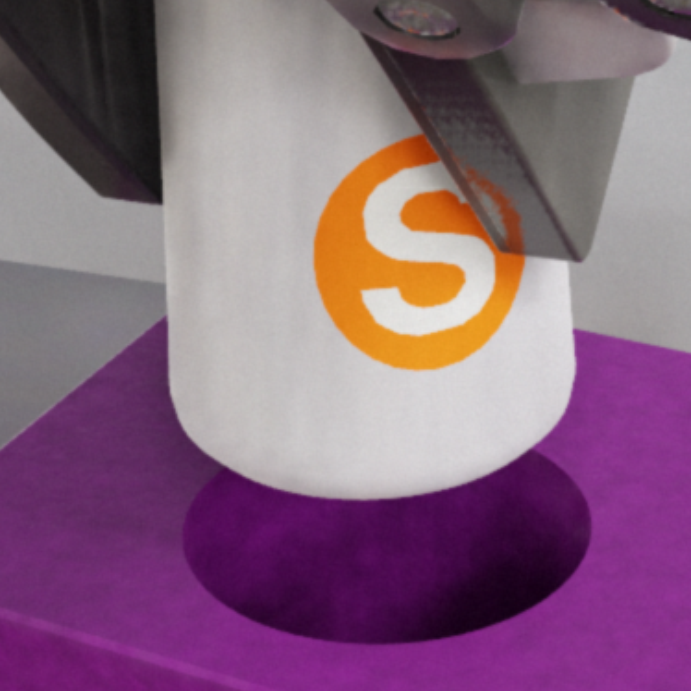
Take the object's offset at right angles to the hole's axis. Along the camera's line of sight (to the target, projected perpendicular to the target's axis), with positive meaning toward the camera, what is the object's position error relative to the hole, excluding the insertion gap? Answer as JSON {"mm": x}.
{"mm": -5}
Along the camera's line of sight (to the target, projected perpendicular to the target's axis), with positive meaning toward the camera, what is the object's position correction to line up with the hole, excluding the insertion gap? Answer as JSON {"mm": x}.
{"mm": 5}
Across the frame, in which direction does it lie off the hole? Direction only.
left
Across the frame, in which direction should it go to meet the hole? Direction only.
right
